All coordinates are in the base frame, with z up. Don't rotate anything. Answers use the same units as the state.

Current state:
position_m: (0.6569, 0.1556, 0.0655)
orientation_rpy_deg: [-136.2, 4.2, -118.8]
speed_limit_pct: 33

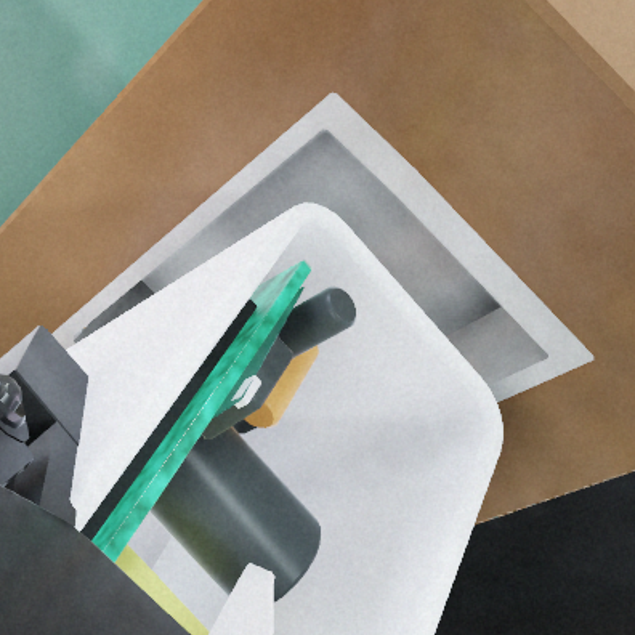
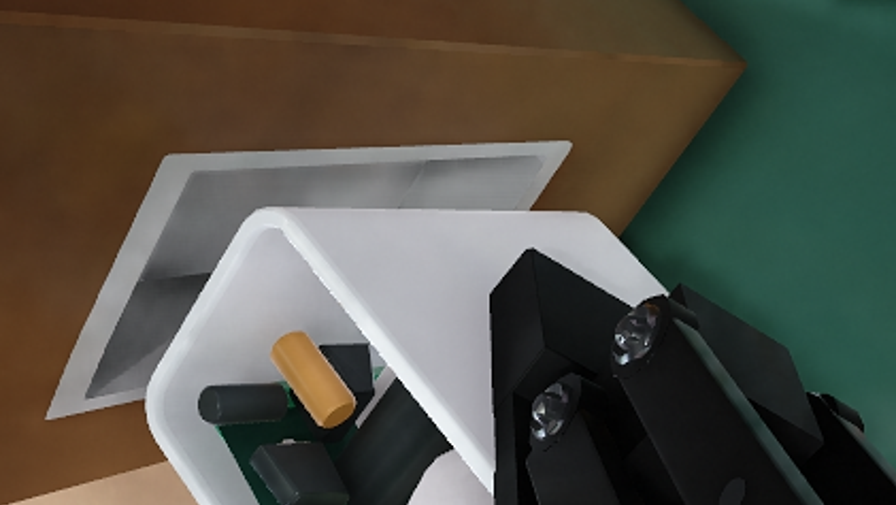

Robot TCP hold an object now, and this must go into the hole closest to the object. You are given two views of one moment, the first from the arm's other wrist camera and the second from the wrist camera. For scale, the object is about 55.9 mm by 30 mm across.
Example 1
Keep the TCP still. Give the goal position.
(0.6569, 0.1556, 0.0655)
